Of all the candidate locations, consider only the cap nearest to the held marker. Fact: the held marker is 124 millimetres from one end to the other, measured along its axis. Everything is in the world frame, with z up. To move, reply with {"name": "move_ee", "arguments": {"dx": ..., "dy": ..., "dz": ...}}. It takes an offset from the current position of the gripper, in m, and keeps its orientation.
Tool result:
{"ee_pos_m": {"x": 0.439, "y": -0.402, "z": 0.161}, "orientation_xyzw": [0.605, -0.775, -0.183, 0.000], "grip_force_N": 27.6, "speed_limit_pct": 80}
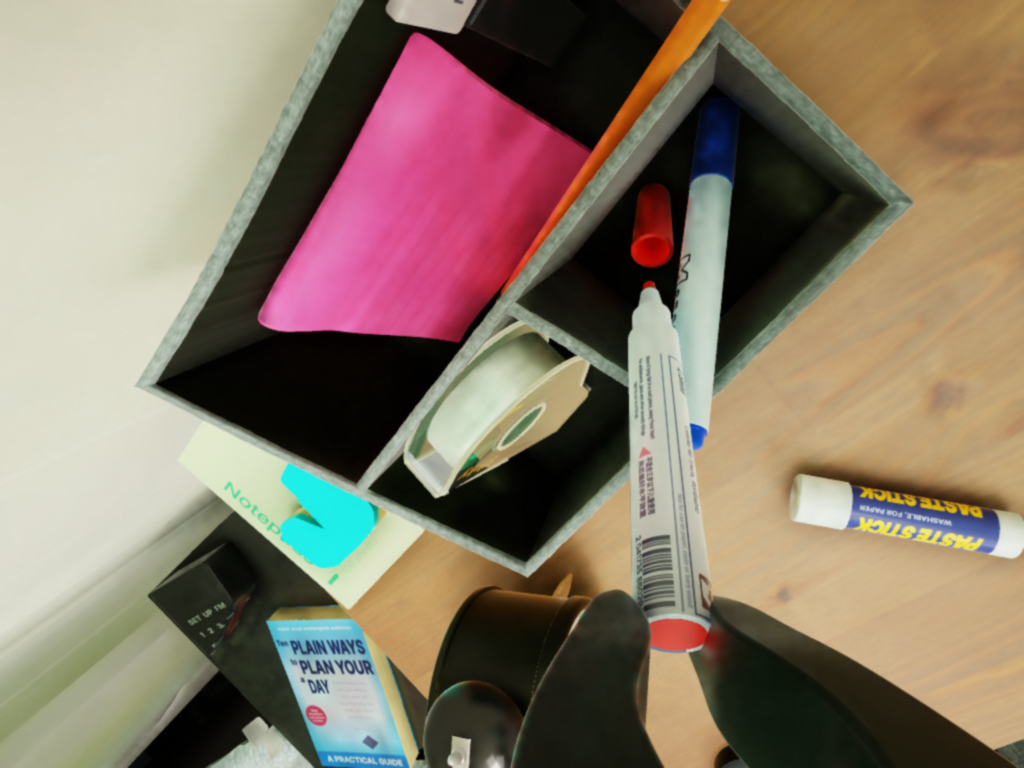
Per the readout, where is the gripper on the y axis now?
-0.402 m
